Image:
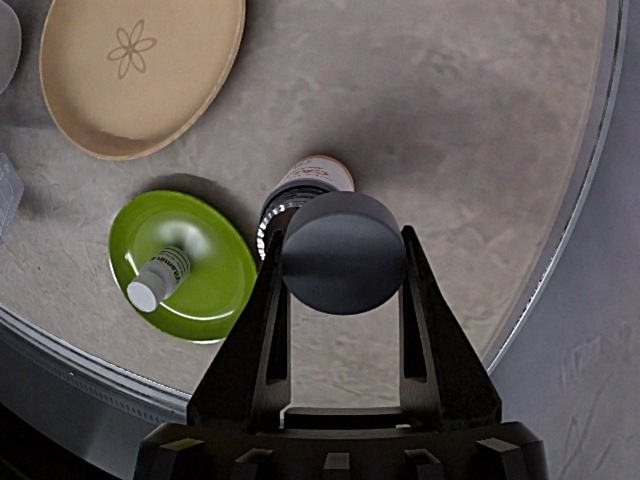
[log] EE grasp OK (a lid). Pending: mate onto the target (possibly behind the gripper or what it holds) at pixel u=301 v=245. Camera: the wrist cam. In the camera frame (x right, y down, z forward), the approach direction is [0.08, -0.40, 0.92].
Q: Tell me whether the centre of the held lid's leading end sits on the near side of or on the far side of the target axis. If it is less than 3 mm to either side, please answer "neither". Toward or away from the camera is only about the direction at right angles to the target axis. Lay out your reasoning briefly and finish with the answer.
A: Leading end at [343, 244], target at [301, 245]
Gap along the axis ≈ 5.4 mm
Pushed straight on, it lands at [343, 239]
Its miss has a component of 12.9 px to the near side
Scale that way ≈ 2.07 px/mm
Offset = 12.9 / 2.07 = 6.2 mm
Answer: near side

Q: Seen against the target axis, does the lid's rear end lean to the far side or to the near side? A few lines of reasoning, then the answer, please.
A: Leading end at [343, 244]
10 mm back along its center line: [343, 258]
If it were straight, that would be at [343, 255]
The difference has a component of 3.0 px to the far side
At about 2.28 px/mm, that's 3.0 / 2.28 = 1.3 mm
Its rear end leans asin(1.3 / 10) = 7° that way, so its leading end points to the near side
Answer: far side

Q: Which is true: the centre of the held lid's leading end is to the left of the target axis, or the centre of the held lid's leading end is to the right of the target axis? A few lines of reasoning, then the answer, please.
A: Leading end at [343, 244], target at [301, 245]
Gap along the axis ≈ 5.4 mm
Pushed straight on, it lands at [343, 239]
Its miss has a component of 40.4 px right
Scale that way ≈ 2.27 px/mm
Offset = 40.4 / 2.27 = 17.8 mm
Answer: right

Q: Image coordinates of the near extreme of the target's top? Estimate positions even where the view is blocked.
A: [308, 201]

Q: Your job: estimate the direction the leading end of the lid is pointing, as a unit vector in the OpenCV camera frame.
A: [0.06, -0.52, 0.85]
